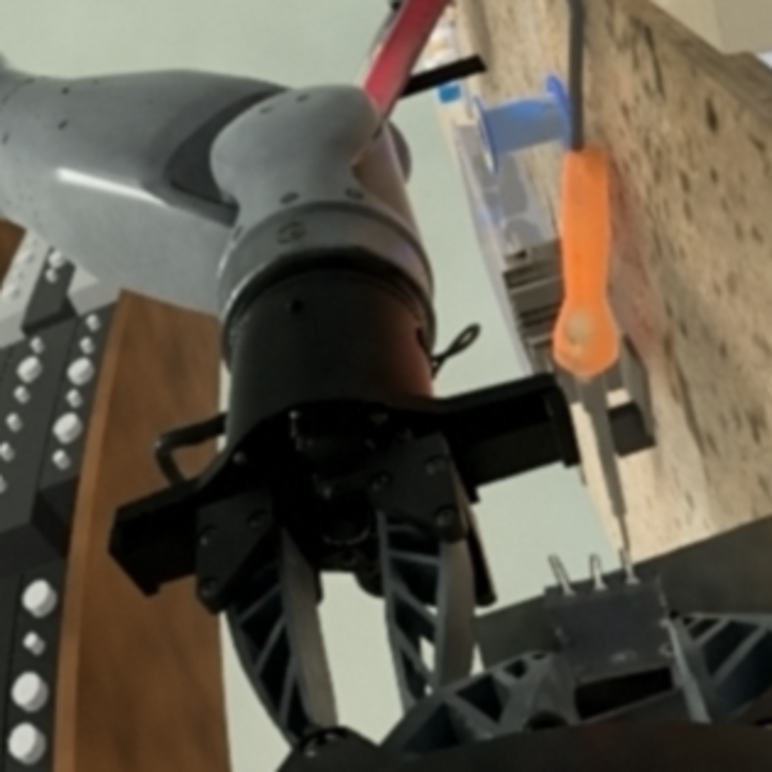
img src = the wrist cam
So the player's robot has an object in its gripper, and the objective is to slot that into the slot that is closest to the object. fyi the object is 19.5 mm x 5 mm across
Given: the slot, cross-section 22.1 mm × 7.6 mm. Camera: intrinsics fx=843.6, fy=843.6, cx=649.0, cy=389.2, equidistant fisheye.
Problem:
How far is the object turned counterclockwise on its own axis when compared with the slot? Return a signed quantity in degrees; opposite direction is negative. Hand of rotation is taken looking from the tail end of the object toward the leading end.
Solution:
-12.1
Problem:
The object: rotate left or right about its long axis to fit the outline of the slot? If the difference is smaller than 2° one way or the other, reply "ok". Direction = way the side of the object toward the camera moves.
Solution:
Right
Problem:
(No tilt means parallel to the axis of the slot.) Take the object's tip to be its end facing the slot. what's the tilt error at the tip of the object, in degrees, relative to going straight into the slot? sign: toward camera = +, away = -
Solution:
+5.2°
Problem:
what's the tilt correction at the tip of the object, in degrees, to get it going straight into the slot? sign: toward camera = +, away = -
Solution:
-5.2°
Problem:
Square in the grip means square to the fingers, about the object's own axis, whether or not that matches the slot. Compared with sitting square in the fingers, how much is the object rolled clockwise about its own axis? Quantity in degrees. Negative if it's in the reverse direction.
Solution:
1.9
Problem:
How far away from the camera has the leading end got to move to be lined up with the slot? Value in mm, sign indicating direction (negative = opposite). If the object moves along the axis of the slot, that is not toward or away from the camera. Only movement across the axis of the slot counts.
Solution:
-0.5
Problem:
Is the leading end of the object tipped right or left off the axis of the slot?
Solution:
Right
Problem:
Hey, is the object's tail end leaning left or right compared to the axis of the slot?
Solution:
Left
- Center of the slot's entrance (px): [625, 688]
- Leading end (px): [628, 663]
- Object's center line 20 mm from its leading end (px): [606, 604]
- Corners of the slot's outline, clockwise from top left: [567, 690], [670, 654], [683, 685], [578, 722]
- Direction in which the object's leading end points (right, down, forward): [0.17, 0.75, 0.64]
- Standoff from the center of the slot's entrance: 9.2 mm
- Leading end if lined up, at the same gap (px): [619, 668]
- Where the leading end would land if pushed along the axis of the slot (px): [633, 683]
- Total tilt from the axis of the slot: 6.2°
